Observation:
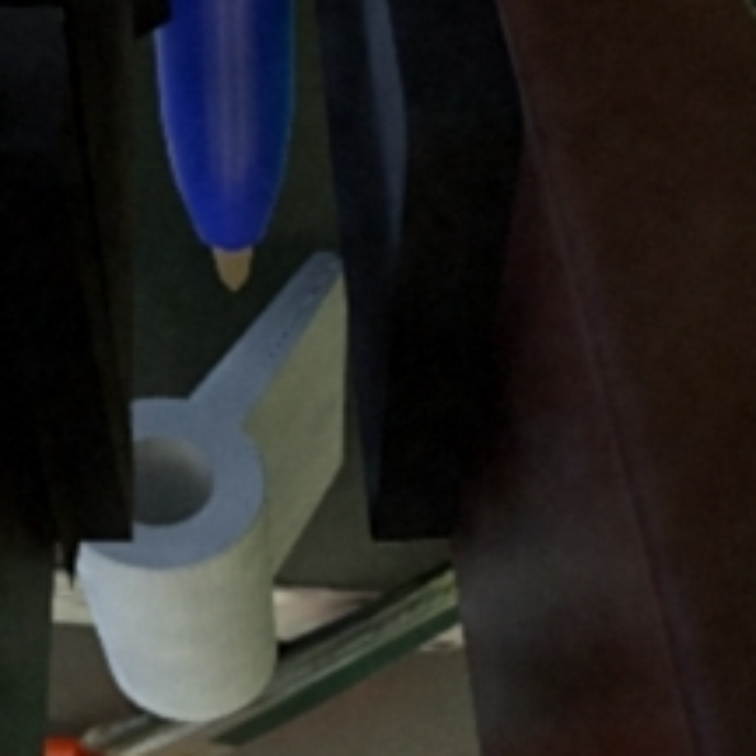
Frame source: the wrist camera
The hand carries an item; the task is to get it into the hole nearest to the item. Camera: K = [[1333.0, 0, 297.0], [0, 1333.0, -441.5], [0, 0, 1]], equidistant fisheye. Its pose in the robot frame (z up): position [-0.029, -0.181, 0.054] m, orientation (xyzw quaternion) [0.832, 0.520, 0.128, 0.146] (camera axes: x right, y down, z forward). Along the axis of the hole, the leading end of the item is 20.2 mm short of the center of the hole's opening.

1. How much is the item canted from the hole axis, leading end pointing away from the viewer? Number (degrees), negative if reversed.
0.2
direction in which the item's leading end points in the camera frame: [0.00, 0.93, 0.38]

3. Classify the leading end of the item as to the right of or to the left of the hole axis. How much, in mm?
right, 7 mm

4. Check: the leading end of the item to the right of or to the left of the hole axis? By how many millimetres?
right, 7 mm
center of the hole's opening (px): [159, 480]

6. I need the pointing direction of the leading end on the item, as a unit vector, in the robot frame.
[0.90, -0.43, 0.00]
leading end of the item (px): [234, 291]
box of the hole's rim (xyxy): [104, 436, 214, 526]

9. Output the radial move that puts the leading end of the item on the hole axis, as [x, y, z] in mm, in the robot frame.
[-2.9, -6.3, 5.1]
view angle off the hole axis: 28.7°
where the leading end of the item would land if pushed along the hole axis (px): [244, 427]
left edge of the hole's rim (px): [103, 485]

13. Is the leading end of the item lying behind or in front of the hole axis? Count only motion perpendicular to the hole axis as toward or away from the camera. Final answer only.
behind

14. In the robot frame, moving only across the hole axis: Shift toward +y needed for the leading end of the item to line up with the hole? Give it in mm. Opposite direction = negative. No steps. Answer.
-6
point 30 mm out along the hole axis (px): [122, 268]

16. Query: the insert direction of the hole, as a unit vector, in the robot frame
[0.91, -0.42, 0.00]
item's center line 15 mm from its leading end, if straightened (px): [225, 158]
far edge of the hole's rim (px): [154, 436]
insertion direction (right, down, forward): [0.01, 0.93, 0.38]
